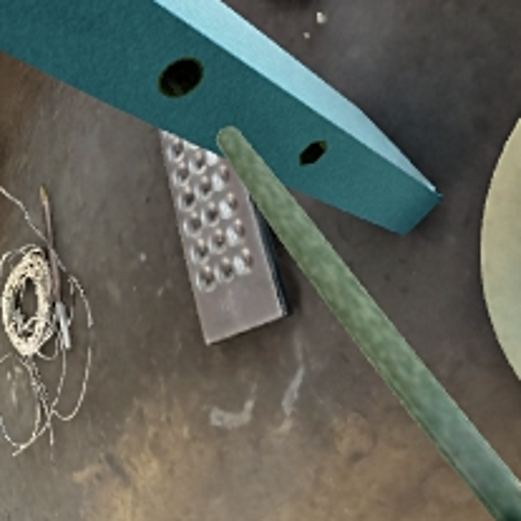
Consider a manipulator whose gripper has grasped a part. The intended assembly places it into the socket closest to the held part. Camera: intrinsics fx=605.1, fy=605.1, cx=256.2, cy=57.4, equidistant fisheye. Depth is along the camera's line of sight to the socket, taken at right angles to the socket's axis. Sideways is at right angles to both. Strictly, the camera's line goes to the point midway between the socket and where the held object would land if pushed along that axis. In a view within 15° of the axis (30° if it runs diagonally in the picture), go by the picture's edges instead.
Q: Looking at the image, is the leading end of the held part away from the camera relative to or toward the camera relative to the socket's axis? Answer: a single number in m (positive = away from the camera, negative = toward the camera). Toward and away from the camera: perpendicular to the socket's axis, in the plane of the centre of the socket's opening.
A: +0.0020
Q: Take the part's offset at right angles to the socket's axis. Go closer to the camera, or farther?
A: Closer.
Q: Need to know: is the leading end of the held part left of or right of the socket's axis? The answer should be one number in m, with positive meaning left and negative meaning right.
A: -0.0007
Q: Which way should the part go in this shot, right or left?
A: It should go left.
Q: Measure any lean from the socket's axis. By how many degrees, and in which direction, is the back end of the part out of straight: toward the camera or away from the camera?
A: 2.8°, away from the camera
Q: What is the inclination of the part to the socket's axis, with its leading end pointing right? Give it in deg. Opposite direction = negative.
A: -0.3
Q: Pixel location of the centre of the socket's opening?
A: [181, 78]
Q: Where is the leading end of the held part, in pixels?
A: [223, 131]
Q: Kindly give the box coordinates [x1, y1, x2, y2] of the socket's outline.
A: [161, 59, 200, 95]
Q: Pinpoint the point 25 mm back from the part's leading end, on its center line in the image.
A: [310, 250]
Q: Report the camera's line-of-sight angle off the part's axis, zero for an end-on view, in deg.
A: 54.9
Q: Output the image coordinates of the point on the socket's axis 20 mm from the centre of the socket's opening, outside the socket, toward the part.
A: [235, 156]
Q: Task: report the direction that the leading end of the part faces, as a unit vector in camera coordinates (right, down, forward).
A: [-0.51, -0.59, 0.63]
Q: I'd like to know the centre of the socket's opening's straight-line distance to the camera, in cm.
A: 10.4 cm
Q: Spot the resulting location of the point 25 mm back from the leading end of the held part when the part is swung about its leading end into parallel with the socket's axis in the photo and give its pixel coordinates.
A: [307, 248]
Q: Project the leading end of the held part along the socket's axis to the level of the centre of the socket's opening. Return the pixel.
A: [188, 82]
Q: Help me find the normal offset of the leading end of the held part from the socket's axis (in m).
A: 0.0021
